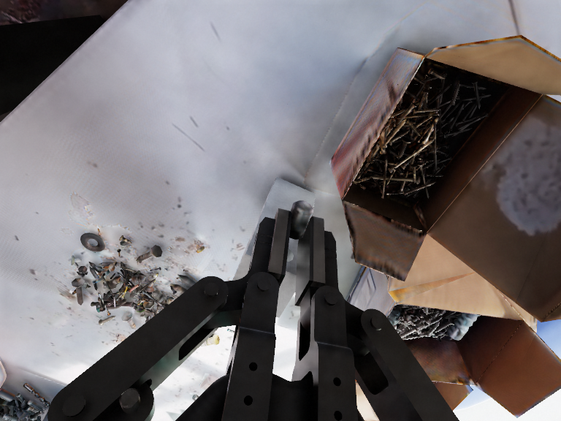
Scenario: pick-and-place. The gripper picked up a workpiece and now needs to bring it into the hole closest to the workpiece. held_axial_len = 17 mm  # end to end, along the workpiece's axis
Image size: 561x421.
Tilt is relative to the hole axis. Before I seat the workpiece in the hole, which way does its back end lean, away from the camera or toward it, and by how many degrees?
Toward the camera, by 6 degrees.

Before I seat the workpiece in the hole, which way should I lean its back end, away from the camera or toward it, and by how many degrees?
Away from the camera, by 6 degrees.

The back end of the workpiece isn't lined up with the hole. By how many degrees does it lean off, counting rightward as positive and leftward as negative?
-6°

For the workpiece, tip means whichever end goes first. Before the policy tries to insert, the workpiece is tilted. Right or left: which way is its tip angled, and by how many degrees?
Right, 6 degrees

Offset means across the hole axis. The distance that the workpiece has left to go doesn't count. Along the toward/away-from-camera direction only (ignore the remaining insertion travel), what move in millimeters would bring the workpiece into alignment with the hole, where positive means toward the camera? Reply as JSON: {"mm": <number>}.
{"mm": -3}

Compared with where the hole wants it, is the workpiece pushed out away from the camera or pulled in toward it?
Pulled in
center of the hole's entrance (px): x=282, y=252
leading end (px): x=294, y=232
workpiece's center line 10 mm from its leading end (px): x=299, y=216
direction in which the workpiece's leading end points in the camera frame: [-0.24, 0.76, 0.60]
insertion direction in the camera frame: [-0.37, 0.77, 0.52]
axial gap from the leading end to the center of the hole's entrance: 17 mm
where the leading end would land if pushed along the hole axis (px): x=281, y=256
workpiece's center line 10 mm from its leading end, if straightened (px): x=302, y=216
